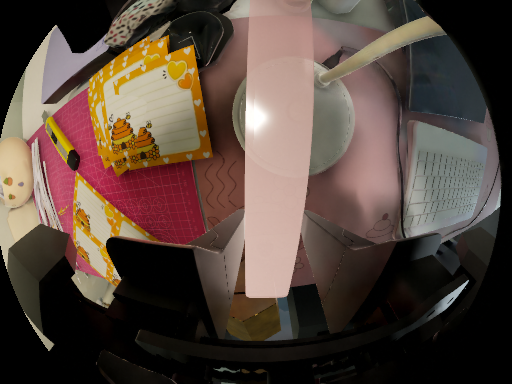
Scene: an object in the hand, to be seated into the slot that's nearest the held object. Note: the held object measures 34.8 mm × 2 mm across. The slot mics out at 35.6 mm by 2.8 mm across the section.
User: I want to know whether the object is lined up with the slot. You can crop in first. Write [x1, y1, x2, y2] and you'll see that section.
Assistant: [140, 154, 370, 384]
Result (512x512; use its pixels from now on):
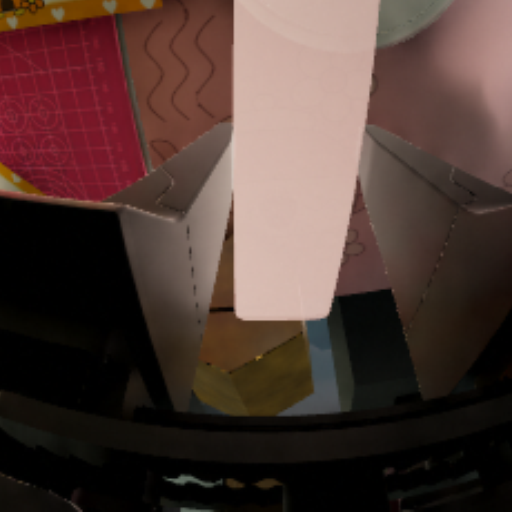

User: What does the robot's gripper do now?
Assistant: Swing the object's tail end 11° left and 4° to the far side, pivoting on its leading end. Move the object 17 mm left and 14 mm to the far side. Then push it straight in.

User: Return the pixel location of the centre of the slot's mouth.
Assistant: (232, 308)

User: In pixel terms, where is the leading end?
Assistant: (282, 318)

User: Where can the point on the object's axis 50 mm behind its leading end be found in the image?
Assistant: (292, 219)

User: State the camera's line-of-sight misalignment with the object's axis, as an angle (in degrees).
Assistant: 37°

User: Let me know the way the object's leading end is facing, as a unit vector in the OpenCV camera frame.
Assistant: [-0.02, 0.94, 0.35]

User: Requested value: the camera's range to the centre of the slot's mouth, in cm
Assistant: 16.9 cm

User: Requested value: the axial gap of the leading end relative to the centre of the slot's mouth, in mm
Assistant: 3 mm

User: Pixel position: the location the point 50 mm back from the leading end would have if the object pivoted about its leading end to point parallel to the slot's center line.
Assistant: (259, 219)

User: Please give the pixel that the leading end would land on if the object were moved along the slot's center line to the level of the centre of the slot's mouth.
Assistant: (283, 322)

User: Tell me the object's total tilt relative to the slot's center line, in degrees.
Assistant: 11°
